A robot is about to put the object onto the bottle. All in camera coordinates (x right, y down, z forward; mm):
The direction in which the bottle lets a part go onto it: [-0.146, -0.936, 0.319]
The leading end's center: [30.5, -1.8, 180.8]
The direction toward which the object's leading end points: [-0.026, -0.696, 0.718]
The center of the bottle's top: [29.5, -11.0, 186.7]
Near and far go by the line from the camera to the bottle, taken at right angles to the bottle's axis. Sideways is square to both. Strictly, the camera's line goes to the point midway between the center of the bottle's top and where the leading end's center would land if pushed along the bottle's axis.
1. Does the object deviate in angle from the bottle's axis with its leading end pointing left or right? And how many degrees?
0.0 deg
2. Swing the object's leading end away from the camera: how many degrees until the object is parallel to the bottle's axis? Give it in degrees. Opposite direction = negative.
-27.8
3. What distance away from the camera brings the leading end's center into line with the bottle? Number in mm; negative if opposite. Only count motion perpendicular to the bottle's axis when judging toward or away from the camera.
2.7
